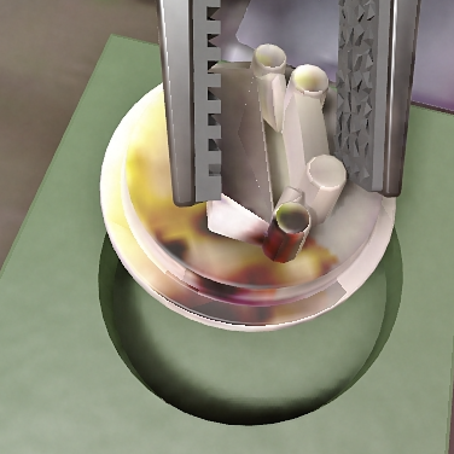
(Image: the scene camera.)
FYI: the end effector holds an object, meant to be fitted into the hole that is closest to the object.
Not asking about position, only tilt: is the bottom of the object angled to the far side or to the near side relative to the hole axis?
Near side

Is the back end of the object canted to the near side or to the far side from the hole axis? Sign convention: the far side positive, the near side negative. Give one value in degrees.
3

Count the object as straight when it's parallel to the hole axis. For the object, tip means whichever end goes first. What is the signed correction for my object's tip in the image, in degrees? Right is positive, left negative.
5°

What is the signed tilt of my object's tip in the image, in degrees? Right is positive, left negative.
-5°

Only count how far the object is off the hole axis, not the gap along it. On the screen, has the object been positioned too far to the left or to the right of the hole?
It has been positioned too far to the left.

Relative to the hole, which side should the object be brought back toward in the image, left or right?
Right

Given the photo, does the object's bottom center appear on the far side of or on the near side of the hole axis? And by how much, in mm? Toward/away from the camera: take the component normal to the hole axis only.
15.6 mm to the far side

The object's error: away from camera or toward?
Away from the camera.

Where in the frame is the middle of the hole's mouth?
x=257, y=260

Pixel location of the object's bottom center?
x=255, y=187

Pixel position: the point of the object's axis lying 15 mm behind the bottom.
x=263, y=156

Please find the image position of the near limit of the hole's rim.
x=243, y=426

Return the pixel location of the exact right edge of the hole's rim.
x=403, y=270

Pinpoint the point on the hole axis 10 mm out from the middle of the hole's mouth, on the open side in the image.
x=258, y=247

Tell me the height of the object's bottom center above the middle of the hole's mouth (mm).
7.0

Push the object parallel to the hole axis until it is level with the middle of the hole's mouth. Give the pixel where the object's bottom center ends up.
x=254, y=198

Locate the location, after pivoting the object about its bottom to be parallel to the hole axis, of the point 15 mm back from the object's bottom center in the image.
x=257, y=159

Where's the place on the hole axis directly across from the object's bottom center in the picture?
x=258, y=251
